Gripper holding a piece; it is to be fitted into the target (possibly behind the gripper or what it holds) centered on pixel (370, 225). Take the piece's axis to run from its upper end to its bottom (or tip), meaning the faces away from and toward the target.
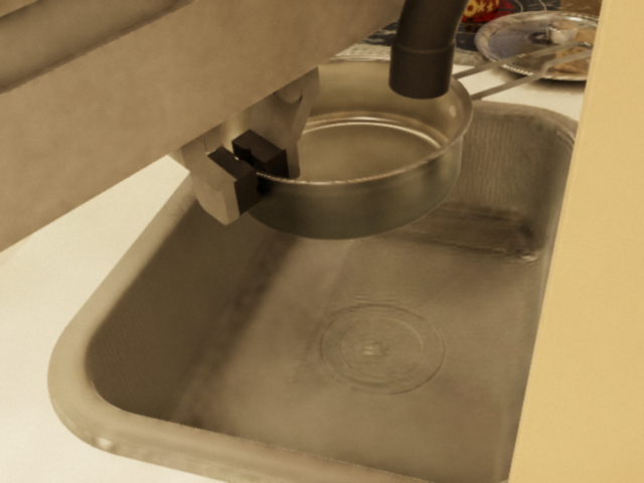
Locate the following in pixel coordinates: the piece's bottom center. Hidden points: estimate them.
x=345, y=176
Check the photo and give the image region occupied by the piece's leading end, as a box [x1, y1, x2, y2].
[239, 122, 454, 243]
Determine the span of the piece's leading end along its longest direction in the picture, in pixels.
216 px
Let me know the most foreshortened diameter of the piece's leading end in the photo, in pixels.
119 px
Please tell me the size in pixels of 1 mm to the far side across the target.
1.5
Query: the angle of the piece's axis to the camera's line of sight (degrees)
57°
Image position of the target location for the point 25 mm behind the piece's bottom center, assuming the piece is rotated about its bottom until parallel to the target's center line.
x=344, y=119
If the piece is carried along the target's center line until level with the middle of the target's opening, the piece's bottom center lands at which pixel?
x=346, y=221
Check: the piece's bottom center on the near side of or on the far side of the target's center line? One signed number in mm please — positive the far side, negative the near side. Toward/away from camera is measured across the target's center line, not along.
2.9
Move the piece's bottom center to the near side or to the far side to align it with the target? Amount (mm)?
near side, 2.9 mm
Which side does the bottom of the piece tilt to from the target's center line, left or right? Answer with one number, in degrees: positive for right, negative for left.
3
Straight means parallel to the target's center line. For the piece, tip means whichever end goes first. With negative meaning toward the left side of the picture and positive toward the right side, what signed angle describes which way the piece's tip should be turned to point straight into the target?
-3°
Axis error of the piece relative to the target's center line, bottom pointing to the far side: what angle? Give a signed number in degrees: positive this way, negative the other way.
1
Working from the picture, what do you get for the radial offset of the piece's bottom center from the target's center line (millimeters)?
10.1 mm
